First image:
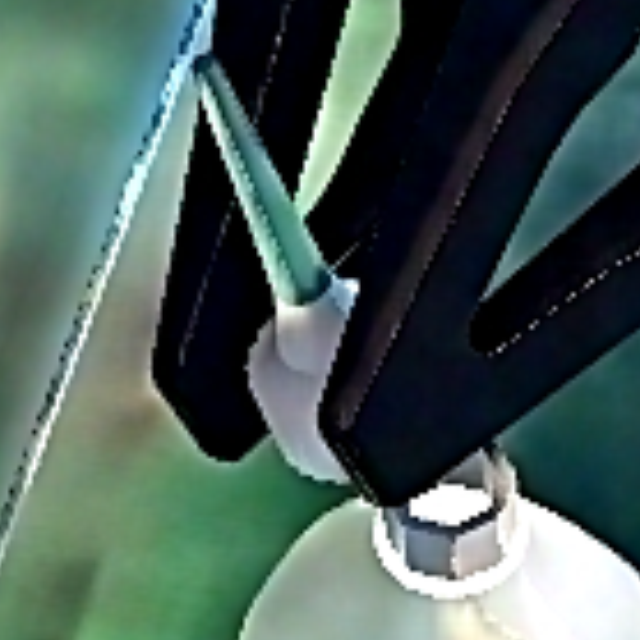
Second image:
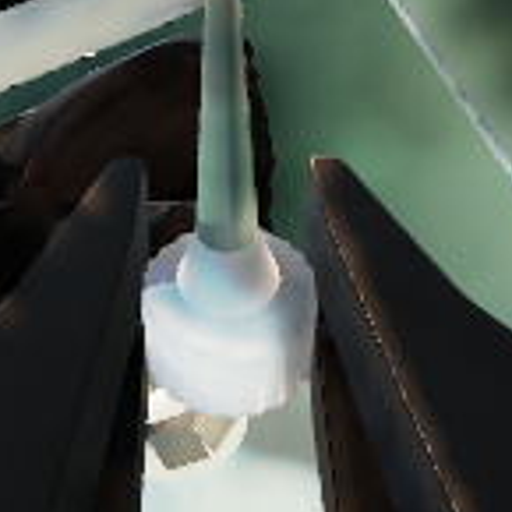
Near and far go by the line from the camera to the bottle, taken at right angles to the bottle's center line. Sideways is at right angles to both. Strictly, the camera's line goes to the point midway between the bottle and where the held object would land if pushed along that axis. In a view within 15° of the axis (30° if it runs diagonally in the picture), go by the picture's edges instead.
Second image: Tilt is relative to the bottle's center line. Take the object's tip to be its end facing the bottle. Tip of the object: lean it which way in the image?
Right
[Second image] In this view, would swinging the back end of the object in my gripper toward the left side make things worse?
No
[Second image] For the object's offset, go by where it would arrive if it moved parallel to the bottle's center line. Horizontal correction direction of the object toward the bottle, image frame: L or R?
L
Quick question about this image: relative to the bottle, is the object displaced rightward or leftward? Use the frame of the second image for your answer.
It's displaced rightward.
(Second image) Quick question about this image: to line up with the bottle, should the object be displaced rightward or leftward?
It should be displaced leftward.
